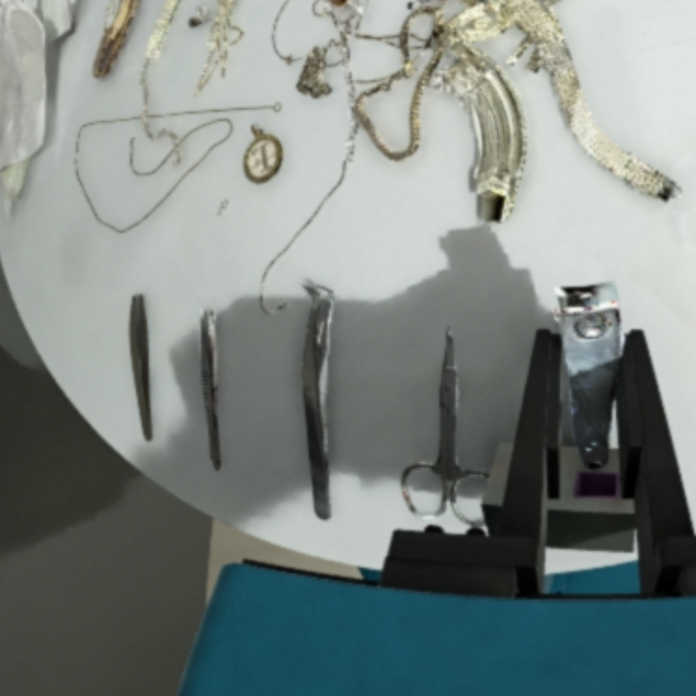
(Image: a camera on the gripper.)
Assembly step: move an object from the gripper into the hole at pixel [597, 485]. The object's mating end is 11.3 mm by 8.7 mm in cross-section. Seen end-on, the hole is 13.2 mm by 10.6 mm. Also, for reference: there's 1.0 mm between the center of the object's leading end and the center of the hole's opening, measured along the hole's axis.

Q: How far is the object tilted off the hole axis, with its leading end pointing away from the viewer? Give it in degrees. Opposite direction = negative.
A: 9
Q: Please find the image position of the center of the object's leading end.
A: [593, 463]
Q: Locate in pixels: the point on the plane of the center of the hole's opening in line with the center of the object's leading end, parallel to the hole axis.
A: [593, 465]
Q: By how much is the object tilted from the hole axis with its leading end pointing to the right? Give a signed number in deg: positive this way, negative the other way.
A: -1
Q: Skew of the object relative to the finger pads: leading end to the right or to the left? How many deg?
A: Right, 2°
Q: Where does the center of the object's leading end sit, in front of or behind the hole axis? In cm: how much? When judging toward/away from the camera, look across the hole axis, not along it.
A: Behind, 0.96 cm
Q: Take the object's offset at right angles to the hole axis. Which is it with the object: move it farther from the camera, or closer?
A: Move it closer to the camera, 9.6 mm.
